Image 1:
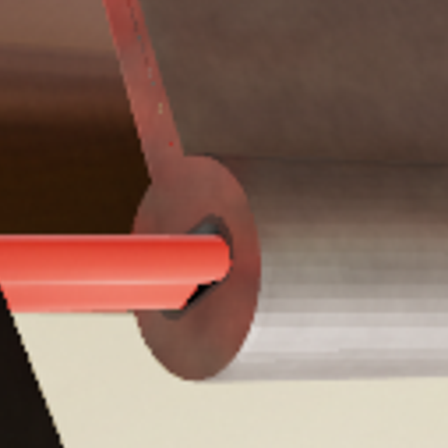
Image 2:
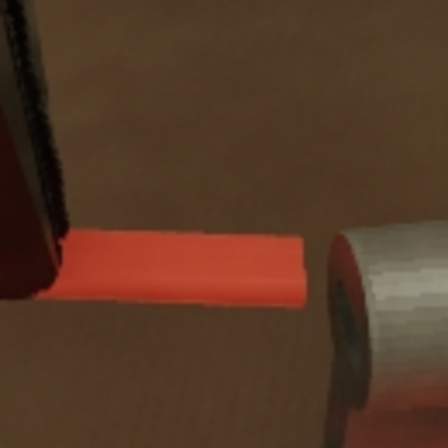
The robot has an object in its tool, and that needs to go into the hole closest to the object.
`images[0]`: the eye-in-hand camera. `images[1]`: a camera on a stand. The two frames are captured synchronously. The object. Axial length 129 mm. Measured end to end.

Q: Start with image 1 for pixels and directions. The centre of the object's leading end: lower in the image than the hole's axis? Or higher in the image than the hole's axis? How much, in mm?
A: 0 mm

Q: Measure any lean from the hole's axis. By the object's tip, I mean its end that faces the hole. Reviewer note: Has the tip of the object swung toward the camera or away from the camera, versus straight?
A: The tip has swung 8° away from the camera.

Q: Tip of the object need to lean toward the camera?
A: Yes

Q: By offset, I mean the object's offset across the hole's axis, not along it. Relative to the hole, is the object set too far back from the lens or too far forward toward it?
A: Too far forward toward the lens, 4 mm.

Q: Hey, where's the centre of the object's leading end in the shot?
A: (194, 272)

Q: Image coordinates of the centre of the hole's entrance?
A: (192, 268)

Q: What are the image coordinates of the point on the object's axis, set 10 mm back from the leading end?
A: (71, 273)

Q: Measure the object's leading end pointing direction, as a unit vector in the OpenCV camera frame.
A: [0.74, 0.02, 0.67]

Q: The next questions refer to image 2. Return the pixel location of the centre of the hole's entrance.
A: (347, 321)

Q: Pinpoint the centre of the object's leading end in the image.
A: (301, 271)

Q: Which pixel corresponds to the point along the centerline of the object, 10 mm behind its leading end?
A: (175, 267)

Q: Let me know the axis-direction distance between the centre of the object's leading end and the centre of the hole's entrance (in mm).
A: 3

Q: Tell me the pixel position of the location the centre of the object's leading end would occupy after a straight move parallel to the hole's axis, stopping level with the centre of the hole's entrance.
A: (339, 268)

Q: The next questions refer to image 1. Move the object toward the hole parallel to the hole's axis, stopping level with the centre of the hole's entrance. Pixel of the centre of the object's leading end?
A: (233, 272)

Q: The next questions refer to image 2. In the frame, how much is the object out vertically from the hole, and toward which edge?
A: 4 mm, toward the top edge

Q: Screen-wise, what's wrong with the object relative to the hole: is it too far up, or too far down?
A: It's too far up on the screen.
